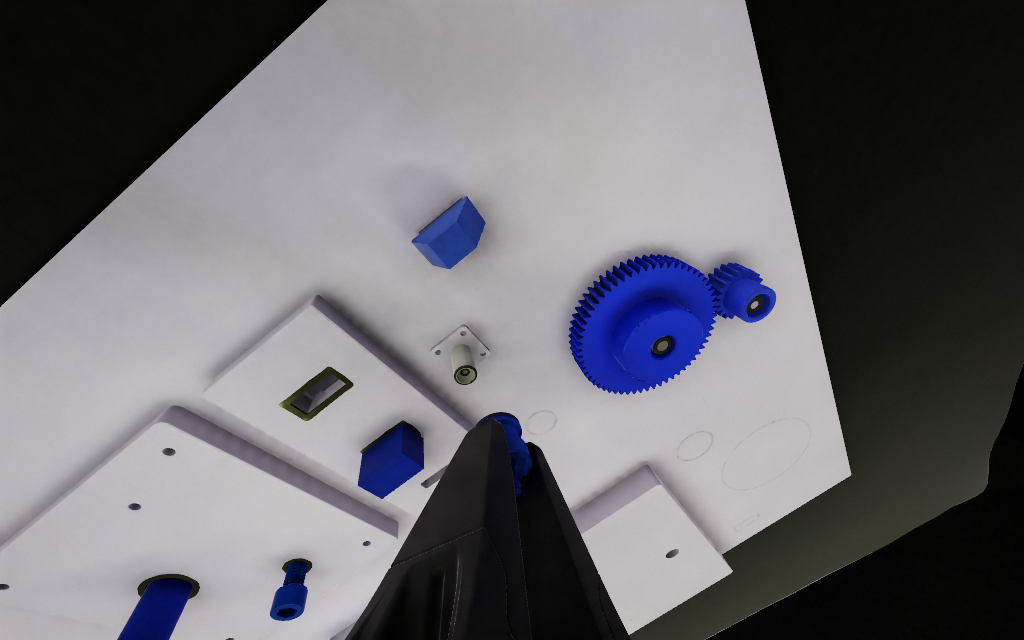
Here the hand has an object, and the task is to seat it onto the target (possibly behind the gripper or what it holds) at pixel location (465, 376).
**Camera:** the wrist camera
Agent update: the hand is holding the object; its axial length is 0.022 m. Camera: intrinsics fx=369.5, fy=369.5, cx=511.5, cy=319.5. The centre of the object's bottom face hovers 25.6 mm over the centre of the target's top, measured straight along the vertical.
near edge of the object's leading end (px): (492, 411)
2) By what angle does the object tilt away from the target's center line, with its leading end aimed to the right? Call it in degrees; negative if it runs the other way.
-2
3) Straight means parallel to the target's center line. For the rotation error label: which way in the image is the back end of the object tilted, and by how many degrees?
Right, 2°
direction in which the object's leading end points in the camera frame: [-0.25, -0.46, 0.85]
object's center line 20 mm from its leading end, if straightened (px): (511, 485)
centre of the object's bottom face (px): (496, 429)
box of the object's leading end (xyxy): [472, 410, 519, 446]
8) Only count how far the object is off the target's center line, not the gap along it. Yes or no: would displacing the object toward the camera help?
Yes
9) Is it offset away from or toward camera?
Away
